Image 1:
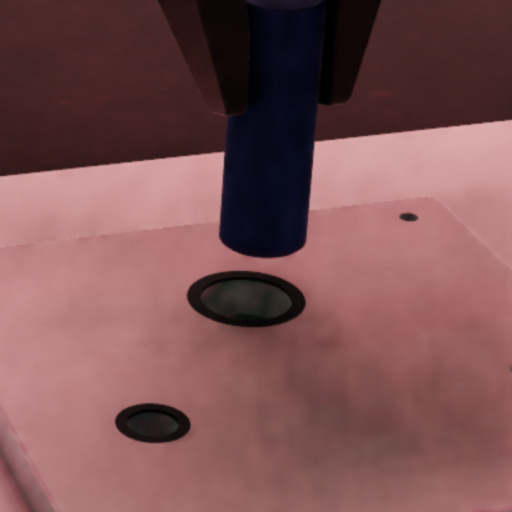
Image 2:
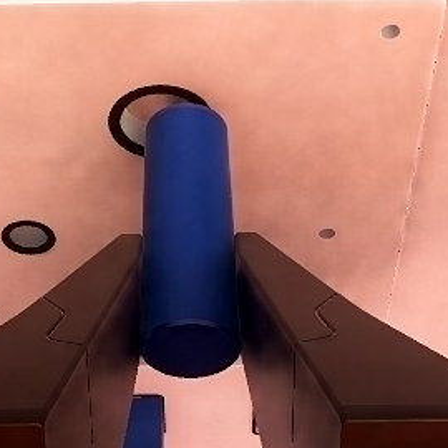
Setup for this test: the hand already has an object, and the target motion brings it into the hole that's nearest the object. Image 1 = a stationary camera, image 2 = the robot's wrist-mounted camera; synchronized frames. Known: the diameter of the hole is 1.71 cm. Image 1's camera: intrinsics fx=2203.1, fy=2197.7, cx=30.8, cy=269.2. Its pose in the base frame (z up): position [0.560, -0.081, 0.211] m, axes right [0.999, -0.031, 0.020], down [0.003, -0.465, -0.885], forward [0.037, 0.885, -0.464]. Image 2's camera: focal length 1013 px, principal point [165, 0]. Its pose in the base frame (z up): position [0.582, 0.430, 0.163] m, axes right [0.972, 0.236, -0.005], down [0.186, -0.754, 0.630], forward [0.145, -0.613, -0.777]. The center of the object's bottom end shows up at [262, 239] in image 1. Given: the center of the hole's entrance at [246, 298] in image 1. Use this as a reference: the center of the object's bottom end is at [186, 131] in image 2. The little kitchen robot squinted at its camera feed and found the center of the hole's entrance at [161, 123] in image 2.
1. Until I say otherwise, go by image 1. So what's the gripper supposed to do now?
Move the object 2.2 mm to the left and 8.0 mm nearer to the camera. Then slide it straight in.
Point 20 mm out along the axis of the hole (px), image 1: [253, 202]
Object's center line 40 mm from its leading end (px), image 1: [277, 41]
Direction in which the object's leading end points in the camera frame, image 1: [-0.02, 0.89, 0.45]
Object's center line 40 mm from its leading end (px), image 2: [189, 304]
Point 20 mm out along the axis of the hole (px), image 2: [160, 198]
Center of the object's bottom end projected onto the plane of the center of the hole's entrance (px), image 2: [185, 101]
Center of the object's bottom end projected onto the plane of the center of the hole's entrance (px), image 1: [259, 279]
